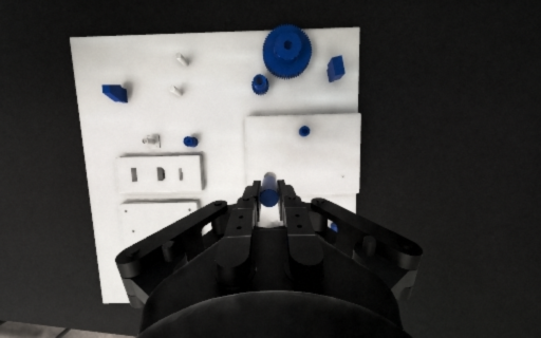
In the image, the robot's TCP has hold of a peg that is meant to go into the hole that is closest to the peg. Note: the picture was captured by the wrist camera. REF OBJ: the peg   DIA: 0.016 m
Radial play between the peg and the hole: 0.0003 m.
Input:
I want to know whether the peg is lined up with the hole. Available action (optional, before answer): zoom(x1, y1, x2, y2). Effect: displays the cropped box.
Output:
zoom(230, 120, 340, 230)
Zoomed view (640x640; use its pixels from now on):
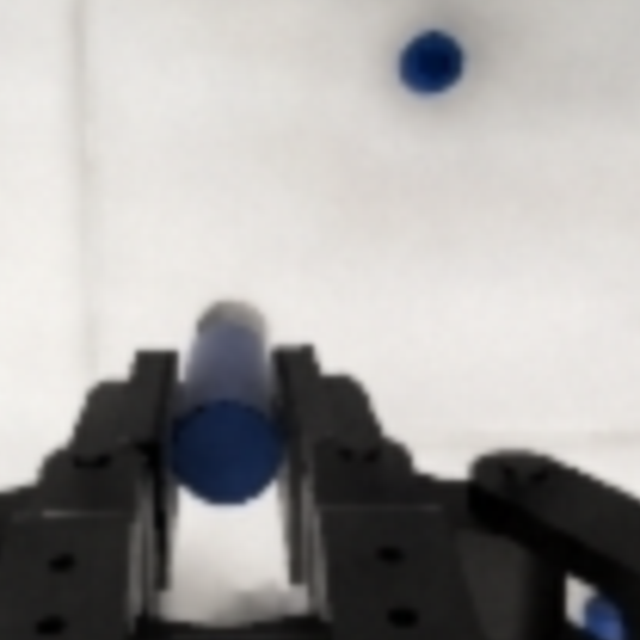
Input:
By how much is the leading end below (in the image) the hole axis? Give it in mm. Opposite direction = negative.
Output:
0
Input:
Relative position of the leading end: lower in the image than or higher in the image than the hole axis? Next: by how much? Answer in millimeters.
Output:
0 mm
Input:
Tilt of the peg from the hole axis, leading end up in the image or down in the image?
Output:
Up
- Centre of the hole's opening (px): [232, 335]
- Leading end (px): [227, 362]
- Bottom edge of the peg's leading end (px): [227, 402]
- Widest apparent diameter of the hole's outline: 74 px
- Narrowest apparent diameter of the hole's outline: 72 px
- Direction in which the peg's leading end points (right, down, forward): [0.00, -0.19, 0.98]
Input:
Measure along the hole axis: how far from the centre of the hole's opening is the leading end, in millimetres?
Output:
Unclear when looking along the axis: about 32 to 56 mm. A look from the side would settle it.
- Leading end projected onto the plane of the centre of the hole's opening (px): [230, 335]
